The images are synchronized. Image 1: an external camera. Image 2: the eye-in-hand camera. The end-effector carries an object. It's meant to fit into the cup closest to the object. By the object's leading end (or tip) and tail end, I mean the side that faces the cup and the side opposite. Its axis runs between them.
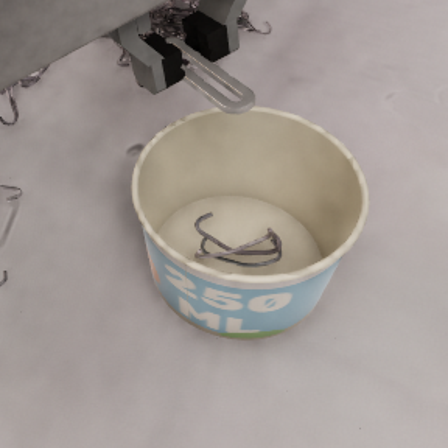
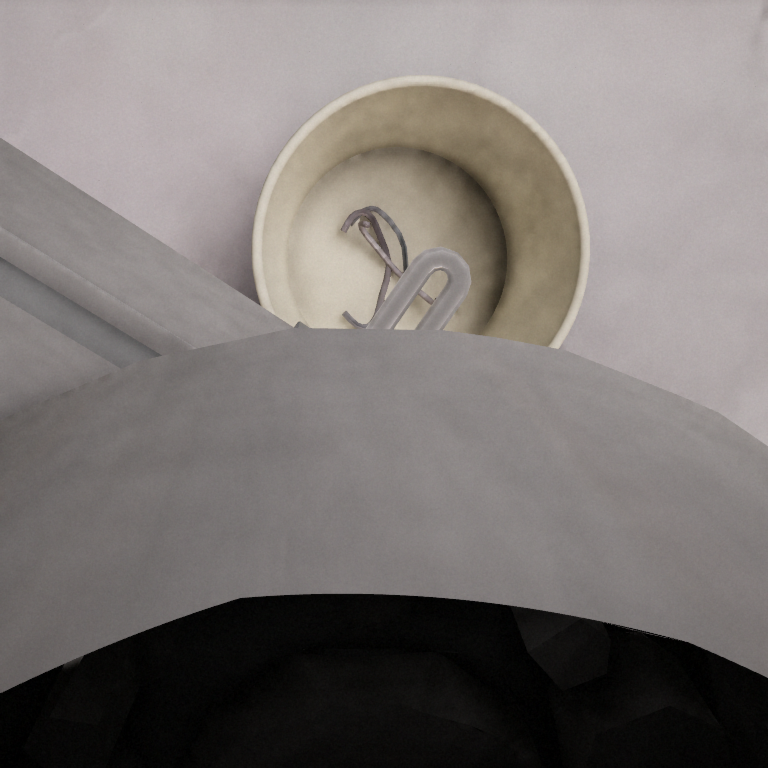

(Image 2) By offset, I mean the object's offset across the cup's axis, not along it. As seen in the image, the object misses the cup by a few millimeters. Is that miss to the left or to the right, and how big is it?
To the left, 16.4 mm

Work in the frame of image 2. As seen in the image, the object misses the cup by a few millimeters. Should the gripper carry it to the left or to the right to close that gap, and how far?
To the right, 16.4 mm

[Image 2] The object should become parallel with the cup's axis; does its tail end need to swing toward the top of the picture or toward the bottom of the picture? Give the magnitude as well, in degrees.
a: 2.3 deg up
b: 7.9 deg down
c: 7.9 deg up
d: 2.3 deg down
c

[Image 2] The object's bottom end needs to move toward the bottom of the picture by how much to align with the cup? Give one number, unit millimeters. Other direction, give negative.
-26.5

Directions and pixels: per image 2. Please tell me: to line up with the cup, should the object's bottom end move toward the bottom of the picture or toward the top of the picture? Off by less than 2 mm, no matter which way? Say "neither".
Up

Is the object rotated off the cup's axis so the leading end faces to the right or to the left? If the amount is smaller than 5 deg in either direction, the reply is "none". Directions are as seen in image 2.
none
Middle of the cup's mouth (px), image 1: [244, 184]
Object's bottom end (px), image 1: [200, 76]
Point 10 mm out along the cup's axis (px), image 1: [246, 170]
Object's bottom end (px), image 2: [379, 362]
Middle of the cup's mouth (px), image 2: [424, 253]
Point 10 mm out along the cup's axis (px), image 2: [430, 251]
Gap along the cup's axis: 41.8 mm
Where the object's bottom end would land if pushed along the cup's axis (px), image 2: [366, 348]
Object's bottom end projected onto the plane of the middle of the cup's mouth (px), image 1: [198, 140]

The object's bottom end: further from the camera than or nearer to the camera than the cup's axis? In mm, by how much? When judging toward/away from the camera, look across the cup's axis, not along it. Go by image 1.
23.1 mm further

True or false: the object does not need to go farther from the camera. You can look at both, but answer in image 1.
True
